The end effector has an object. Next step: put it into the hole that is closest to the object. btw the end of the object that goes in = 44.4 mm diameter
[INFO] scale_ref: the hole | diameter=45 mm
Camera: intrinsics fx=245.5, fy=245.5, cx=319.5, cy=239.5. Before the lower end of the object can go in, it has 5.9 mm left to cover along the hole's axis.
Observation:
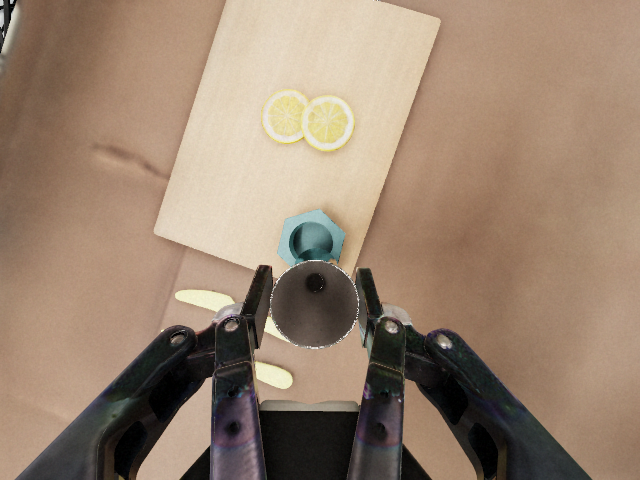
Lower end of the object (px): (315, 270)
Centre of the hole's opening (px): (310, 243)
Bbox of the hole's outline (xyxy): [288, 221, 333, 265]
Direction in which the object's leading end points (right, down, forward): [-0.01, -0.03, 1.00]
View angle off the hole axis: 6°
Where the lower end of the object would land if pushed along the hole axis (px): (316, 269)
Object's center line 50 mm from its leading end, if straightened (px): (311, 279)
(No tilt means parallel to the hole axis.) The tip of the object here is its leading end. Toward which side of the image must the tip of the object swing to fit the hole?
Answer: Right
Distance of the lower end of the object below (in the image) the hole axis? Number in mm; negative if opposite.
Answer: +26.5
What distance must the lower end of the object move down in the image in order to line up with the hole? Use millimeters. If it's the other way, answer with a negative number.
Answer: -26.5
